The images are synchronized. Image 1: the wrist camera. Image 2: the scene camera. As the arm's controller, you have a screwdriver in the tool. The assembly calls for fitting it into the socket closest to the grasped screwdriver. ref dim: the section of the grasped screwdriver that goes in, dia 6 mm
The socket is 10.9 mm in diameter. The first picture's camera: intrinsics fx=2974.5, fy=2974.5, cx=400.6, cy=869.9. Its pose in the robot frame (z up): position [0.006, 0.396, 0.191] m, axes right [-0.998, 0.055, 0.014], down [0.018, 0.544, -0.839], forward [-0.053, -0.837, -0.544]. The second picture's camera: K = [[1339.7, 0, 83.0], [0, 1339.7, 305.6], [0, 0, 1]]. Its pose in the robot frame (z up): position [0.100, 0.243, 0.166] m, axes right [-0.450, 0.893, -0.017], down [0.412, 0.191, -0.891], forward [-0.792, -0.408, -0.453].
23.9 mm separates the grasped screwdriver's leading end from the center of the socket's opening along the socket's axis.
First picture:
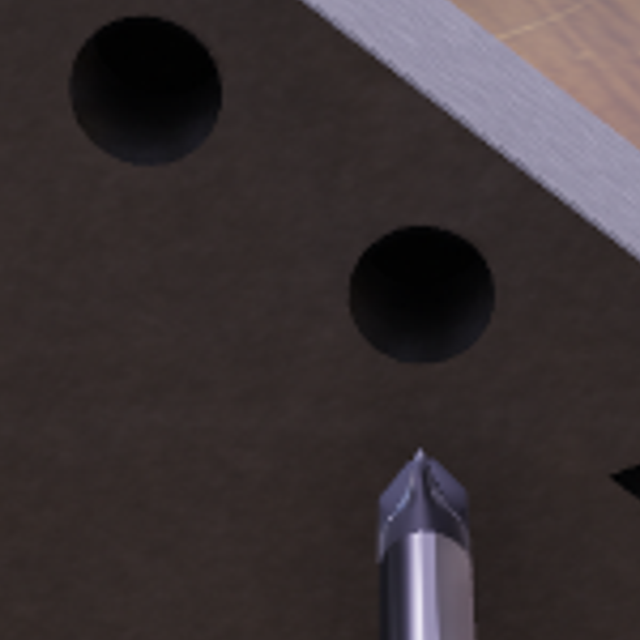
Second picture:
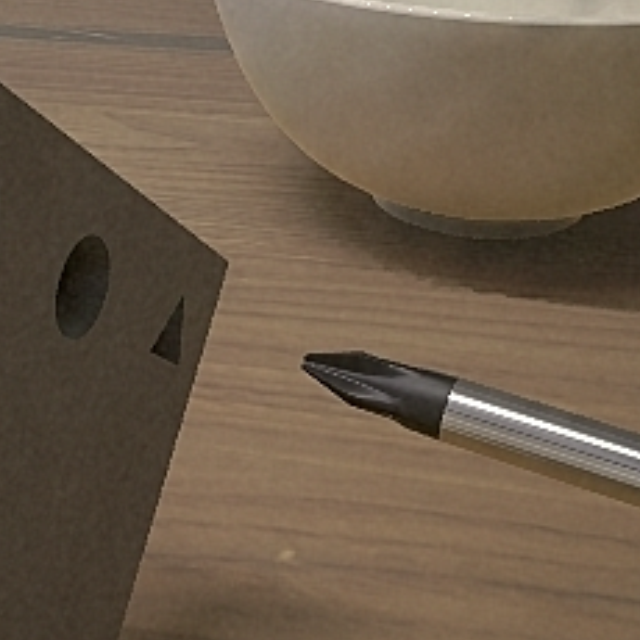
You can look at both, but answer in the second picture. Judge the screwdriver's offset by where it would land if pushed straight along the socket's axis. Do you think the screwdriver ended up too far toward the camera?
No
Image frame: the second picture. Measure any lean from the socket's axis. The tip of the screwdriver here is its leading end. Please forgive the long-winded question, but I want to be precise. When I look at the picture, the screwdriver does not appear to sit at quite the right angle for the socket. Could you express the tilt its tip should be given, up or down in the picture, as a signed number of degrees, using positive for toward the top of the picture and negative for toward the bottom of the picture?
-4°
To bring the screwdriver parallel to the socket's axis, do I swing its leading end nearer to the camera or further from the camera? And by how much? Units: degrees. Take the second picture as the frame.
further, 3 degrees
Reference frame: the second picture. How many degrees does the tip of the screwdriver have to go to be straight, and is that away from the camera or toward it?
3°, away from the camera
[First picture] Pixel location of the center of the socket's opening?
(421, 296)
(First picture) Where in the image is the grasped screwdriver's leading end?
(422, 461)
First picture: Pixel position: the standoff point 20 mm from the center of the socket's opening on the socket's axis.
(420, 407)
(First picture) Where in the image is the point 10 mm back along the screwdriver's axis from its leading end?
(423, 538)
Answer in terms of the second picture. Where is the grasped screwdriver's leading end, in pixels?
(304, 362)
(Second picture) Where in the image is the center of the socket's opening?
(83, 287)
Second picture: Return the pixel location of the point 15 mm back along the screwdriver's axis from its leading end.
(461, 412)
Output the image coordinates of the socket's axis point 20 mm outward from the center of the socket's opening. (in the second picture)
(266, 332)
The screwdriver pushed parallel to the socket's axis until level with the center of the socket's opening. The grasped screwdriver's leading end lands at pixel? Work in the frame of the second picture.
(84, 307)
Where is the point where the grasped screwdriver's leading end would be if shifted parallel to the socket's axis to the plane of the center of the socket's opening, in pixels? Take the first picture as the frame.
(422, 324)
